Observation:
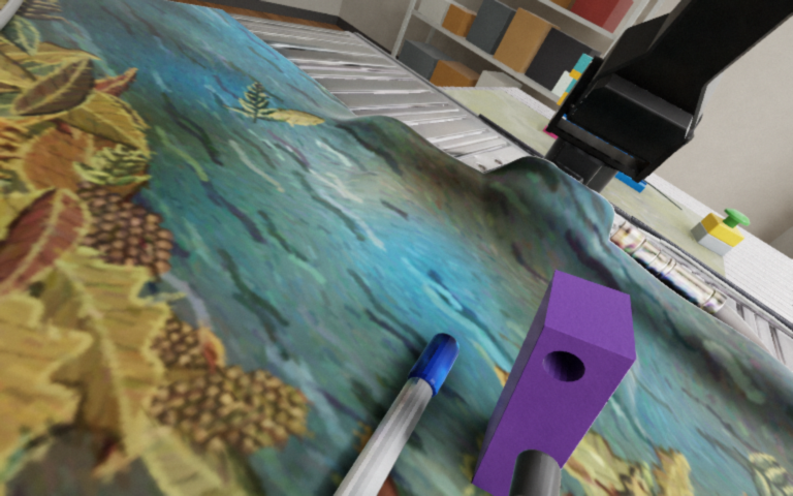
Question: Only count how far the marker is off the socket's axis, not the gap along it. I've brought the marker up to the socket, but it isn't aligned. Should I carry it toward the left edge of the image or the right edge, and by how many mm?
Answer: The right edge, 3.3 mm

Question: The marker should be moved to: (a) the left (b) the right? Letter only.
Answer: b

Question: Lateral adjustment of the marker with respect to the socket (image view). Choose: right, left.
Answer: Right

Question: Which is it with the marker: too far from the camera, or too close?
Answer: Too far from the camera, 7.2 mm.

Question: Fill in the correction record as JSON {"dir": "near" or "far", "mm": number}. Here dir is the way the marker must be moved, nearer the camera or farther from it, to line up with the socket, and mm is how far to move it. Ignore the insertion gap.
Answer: {"dir": "near", "mm": 7.2}
